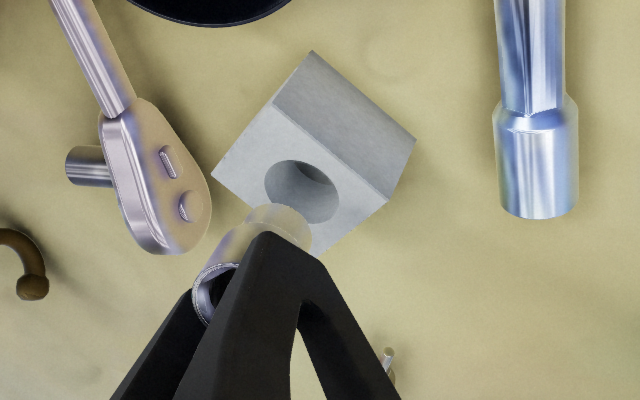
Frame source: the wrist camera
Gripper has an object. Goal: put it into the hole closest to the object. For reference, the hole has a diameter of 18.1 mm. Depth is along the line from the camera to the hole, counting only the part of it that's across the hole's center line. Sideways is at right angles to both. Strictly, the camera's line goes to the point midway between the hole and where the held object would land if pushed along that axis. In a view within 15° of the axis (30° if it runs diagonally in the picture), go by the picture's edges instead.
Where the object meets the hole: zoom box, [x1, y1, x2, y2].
[180, 90, 420, 330]
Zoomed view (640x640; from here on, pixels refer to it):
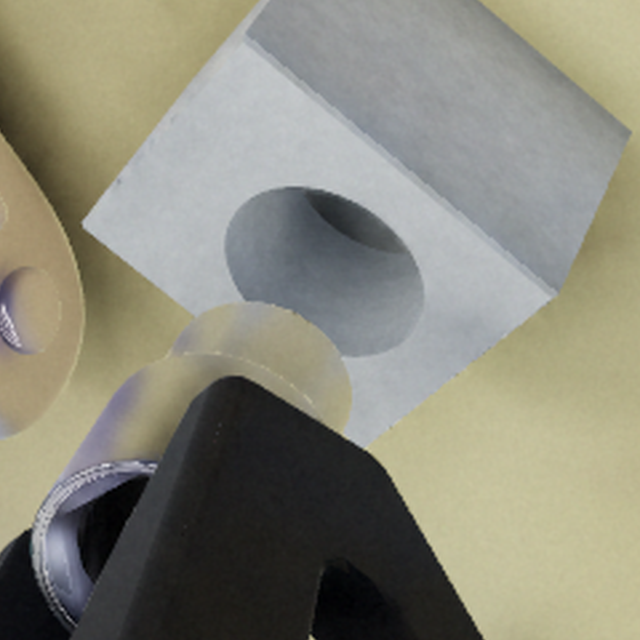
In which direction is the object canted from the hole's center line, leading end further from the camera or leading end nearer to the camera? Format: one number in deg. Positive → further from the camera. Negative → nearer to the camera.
15
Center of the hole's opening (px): [323, 274]
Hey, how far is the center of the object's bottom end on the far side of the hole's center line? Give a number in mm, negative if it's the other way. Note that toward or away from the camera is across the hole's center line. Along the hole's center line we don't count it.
-5.8
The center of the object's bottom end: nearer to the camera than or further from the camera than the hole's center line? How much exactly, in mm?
5.8 mm nearer
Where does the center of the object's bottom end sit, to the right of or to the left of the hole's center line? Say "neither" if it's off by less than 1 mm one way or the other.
neither
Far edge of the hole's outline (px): [285, 336]
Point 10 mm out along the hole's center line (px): [277, 349]
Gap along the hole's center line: 19.1 mm
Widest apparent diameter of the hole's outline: 214 px
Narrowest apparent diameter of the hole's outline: 150 px
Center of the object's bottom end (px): [260, 384]
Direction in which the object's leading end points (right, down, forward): [0.22, -0.46, 0.86]
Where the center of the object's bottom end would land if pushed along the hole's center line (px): [351, 233]
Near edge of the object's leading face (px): [301, 314]
